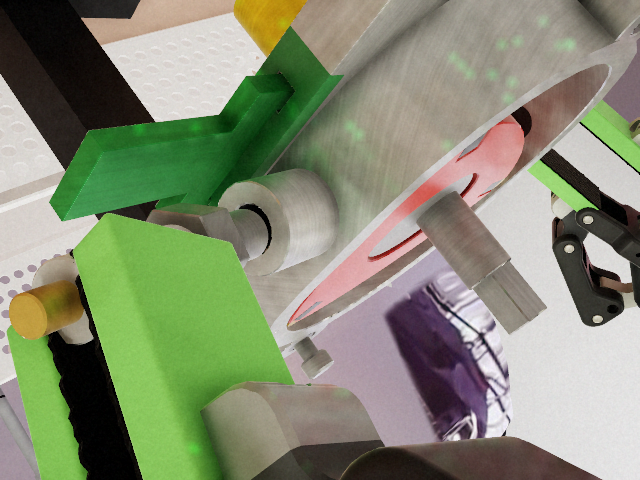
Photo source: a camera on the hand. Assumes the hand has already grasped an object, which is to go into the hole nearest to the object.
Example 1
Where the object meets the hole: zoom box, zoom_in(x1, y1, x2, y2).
zoom_in(160, 130, 320, 290)
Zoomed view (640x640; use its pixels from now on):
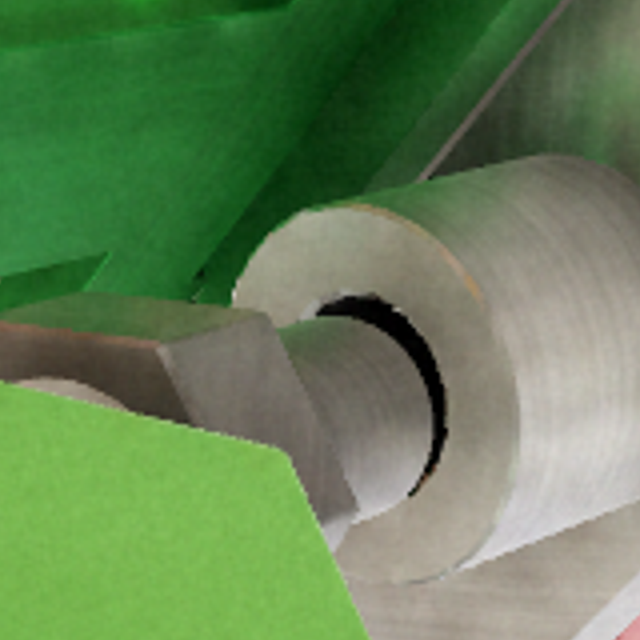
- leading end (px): (344, 415)
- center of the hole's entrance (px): (364, 397)
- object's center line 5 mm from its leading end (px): (295, 434)
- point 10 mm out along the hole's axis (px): (225, 436)
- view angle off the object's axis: 30°
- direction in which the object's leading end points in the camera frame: [0.37, -0.18, 0.91]
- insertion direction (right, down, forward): [0.60, -0.20, 0.78]
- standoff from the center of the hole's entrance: 5 mm
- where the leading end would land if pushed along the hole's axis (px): (417, 394)
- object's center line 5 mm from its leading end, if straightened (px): (272, 436)
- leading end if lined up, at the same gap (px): (290, 417)

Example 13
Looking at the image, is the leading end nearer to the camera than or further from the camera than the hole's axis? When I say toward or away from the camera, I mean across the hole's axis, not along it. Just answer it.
nearer

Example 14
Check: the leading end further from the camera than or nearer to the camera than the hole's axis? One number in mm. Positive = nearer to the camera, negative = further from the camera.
4

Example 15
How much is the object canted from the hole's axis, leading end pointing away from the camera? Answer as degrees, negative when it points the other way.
15

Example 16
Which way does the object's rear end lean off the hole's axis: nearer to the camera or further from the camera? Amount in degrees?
nearer, 15°
